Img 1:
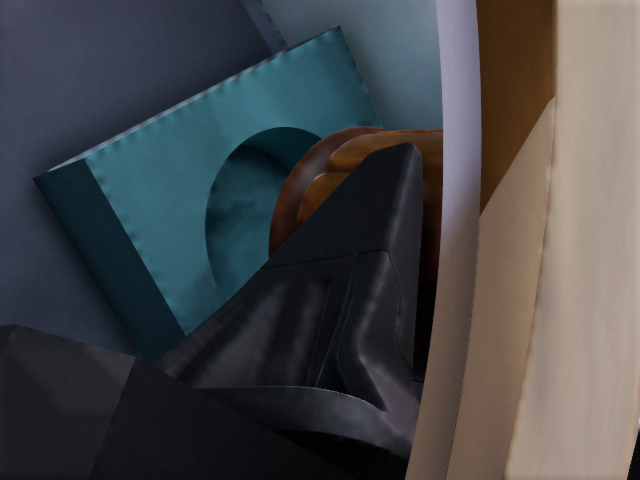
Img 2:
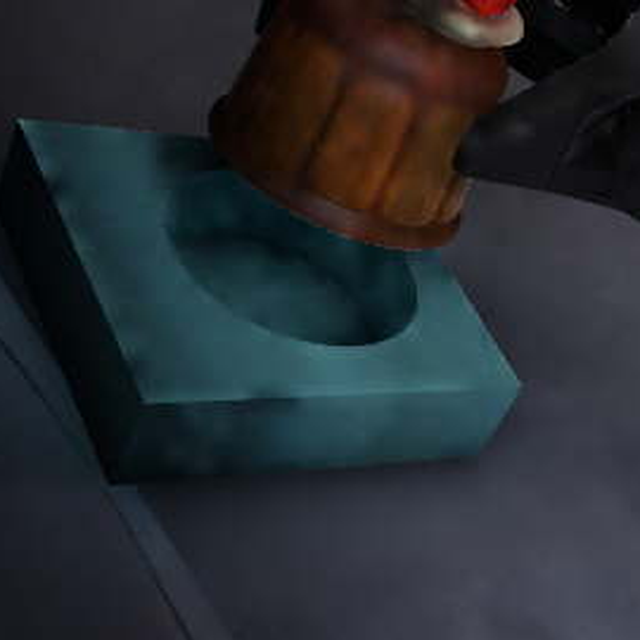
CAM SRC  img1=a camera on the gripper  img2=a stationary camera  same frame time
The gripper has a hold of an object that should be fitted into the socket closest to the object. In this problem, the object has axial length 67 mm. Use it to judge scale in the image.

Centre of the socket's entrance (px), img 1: [301, 239]
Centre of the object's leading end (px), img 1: [359, 250]
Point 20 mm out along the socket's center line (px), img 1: [355, 231]
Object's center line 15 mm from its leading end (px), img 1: [406, 253]
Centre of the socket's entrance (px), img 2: [295, 254]
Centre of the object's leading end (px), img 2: [334, 177]
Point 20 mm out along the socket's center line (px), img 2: [324, 192]
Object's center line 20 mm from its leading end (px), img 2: [367, 106]
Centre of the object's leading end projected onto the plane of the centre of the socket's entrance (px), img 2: [302, 244]
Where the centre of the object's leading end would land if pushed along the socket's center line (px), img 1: [299, 257]

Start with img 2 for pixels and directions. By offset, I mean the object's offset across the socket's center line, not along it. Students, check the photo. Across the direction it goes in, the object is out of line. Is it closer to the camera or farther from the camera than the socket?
Farther

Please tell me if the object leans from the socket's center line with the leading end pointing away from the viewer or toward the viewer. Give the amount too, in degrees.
8 degrees toward

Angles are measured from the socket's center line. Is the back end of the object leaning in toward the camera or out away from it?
away

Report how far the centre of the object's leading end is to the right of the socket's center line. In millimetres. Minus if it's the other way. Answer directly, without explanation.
0.5

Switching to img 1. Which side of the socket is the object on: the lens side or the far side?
the lens side

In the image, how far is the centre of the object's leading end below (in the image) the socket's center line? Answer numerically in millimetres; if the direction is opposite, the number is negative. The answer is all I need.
4.9
